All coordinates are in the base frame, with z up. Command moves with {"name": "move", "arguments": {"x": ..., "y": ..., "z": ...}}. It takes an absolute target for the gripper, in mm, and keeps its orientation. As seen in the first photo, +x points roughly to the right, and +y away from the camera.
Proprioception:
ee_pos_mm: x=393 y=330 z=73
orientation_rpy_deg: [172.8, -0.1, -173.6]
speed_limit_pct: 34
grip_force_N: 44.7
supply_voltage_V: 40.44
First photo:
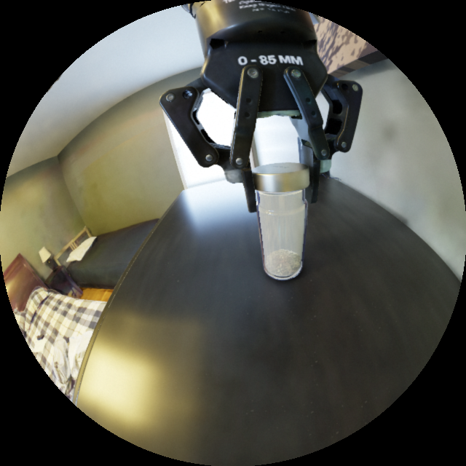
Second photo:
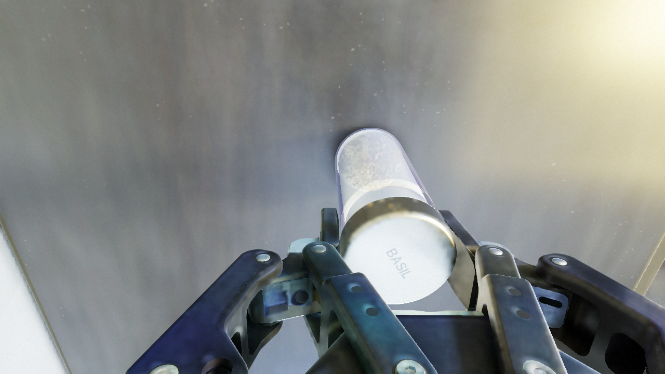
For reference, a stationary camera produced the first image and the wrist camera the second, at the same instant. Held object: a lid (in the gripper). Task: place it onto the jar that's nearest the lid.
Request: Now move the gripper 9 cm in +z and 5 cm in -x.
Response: {"name": "move", "arguments": {"x": 343, "y": 330, "z": 163}}
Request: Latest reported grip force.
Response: 44.7 N
